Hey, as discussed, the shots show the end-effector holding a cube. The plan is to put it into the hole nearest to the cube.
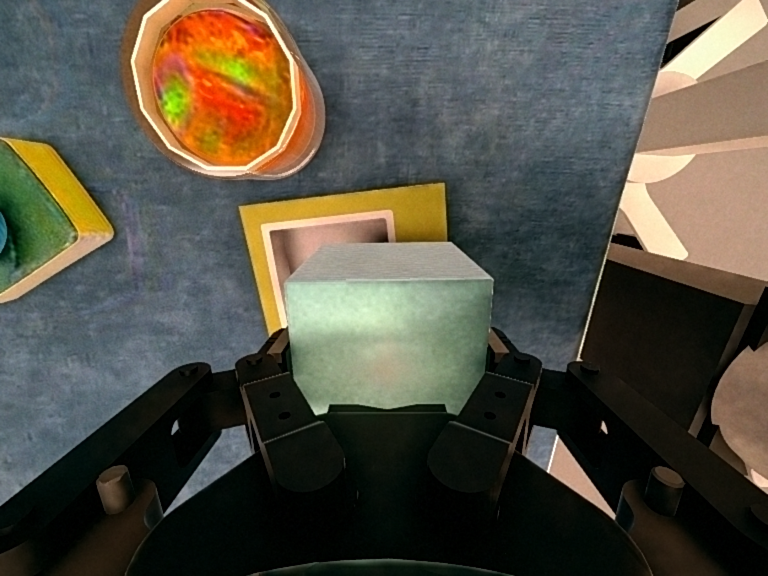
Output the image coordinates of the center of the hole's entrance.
[335, 282]
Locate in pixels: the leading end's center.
[386, 305]
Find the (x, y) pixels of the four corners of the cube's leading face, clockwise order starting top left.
[320, 243], [452, 241], [446, 360], [328, 361]
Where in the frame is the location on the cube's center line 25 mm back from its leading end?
[386, 322]
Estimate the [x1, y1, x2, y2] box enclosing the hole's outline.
[267, 217, 398, 339]
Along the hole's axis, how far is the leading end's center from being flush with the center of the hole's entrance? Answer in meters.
0.026 m
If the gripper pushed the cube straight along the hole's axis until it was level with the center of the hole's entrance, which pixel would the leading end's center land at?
[386, 291]
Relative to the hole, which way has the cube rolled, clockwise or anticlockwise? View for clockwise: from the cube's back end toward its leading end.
clockwise
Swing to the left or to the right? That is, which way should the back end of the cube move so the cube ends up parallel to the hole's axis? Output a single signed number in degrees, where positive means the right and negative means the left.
0
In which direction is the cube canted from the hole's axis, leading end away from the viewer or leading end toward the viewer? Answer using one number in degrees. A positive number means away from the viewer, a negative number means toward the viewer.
0
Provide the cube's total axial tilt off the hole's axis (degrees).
0
